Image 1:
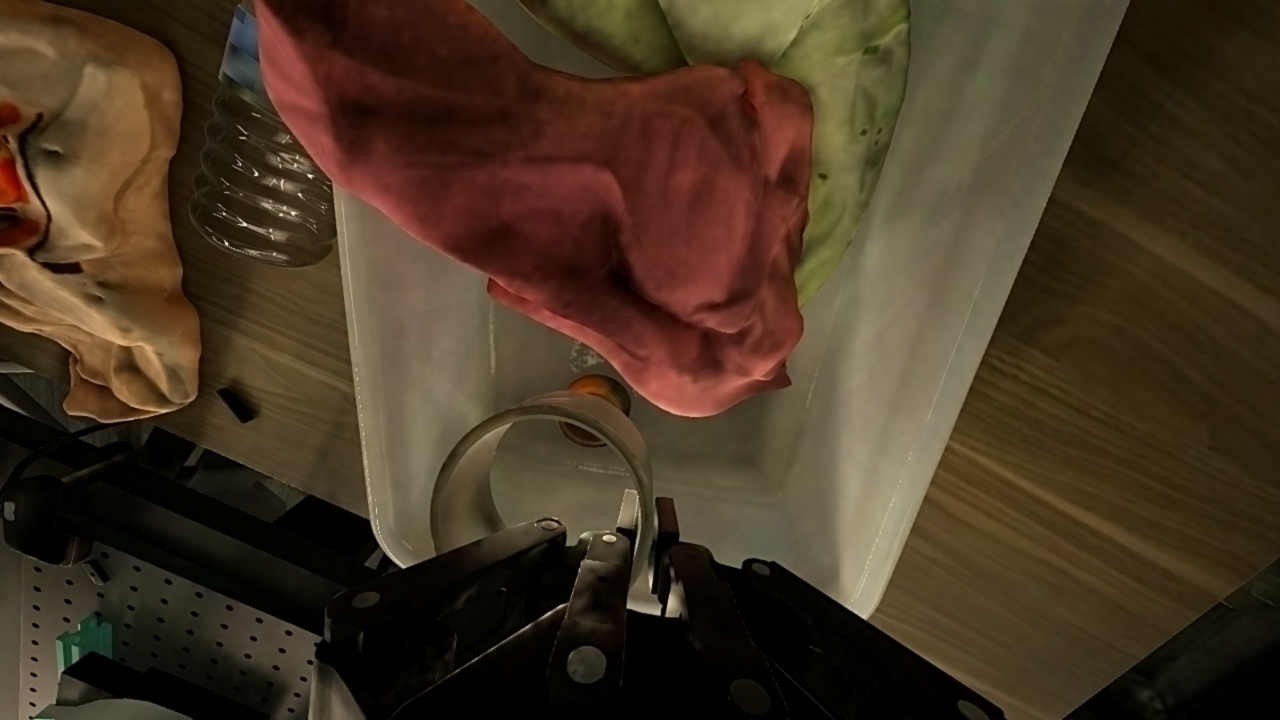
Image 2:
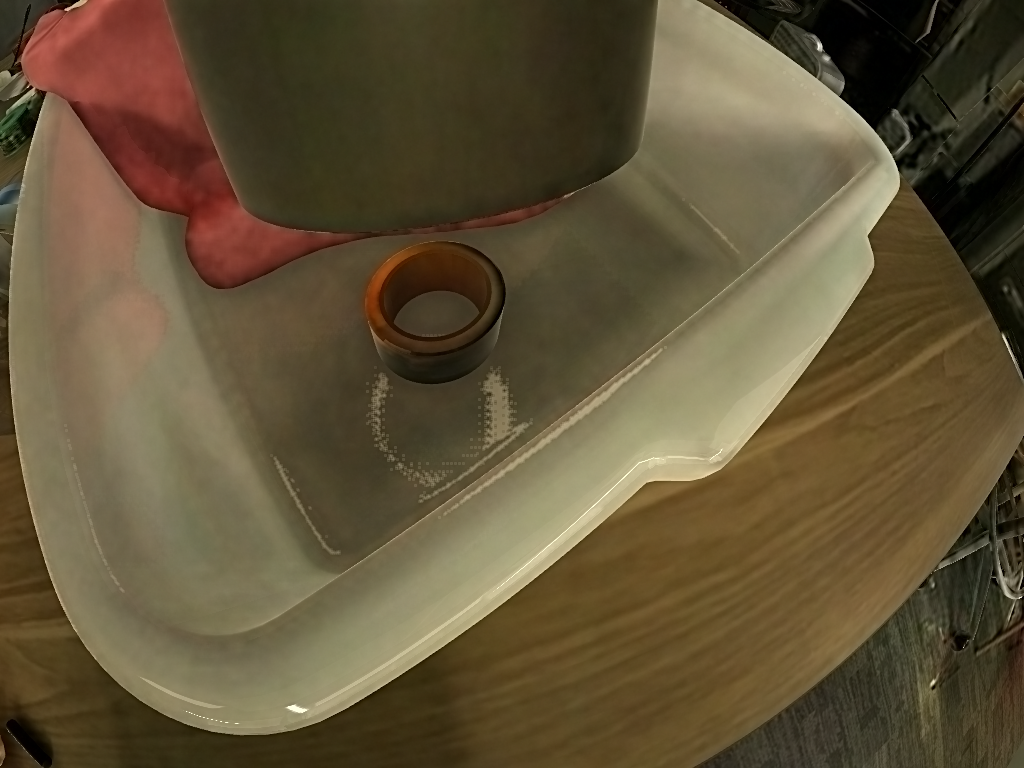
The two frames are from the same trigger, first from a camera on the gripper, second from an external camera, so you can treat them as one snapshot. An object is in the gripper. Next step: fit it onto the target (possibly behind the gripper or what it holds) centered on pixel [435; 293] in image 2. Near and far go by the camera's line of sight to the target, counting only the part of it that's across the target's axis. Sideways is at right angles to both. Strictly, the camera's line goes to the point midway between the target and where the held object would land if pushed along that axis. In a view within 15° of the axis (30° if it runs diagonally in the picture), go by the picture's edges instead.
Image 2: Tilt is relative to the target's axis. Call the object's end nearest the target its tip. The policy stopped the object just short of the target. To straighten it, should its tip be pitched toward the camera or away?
Its tip should be pitched away from the camera.
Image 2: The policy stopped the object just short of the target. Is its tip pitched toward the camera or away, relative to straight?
Its tip is pitched toward the camera.
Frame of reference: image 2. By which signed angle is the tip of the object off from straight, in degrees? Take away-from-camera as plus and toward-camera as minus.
-13°
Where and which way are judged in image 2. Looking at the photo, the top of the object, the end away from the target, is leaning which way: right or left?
left
